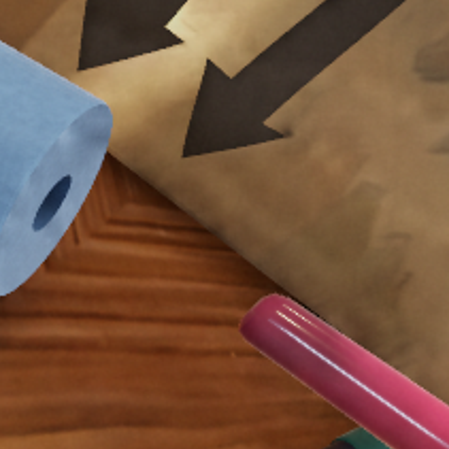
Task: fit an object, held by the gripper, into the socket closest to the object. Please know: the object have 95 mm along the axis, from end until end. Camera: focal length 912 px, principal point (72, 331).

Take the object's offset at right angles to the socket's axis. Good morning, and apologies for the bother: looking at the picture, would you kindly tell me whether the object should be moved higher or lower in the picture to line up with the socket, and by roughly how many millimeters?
Lower, by 1.9 mm

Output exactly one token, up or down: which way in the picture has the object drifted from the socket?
up

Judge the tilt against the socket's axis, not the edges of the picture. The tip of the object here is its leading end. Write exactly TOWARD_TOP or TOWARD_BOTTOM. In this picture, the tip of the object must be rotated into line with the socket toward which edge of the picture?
TOWARD_BOTTOM

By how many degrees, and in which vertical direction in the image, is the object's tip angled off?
4° up

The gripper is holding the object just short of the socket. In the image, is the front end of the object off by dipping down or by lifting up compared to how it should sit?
up
